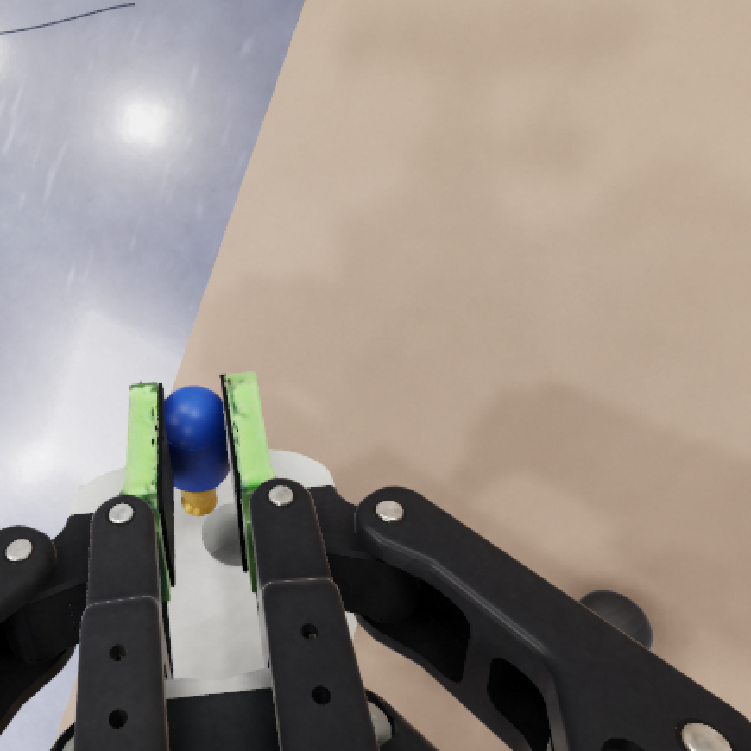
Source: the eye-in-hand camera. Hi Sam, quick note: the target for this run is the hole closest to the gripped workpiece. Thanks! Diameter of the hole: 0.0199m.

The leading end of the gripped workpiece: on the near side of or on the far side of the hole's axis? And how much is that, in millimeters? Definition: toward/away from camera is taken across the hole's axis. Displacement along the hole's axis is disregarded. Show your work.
Leading end at [199, 504], hole at [236, 533]
Gap along the axis ≈ 12.9 mm
Pushed straight in, it lands at [200, 529]
Its miss has a component of 4.0 px to the far side
Scale that way ≈ 3.15 px/mm
Offset = 4.0 / 3.15 = 1.3 mm
Answer: 1.3 mm to the far side
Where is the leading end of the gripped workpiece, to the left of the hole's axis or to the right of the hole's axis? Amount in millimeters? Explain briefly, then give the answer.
Leading end at [199, 504], hole at [236, 533]
Gap along the axis ≈ 12.9 mm
Pushed straight in, it lands at [200, 529]
Its miss has a component of 35.1 px left
Scale that way ≈ 3.45 px/mm
Offset = 35.1 / 3.45 = 10.2 mm
Answer: 10.2 mm left
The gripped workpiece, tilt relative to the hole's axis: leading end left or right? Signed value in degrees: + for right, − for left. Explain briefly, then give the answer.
Leading end at [199, 504]
30 mm back along its center line: [194, 434]
If it were straight, that would be at [195, 434]
The difference has a component of 1.0 px left
At about 3.98 px/mm, that's 1.0 / 3.98 = 0.3 mm
Its tail end leans asin(0.3 / 30) = 1° that way, so its leading end points right
Answer: +1
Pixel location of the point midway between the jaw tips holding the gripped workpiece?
[193, 417]
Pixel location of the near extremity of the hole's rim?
[237, 566]
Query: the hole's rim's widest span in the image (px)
69
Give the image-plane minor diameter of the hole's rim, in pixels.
63
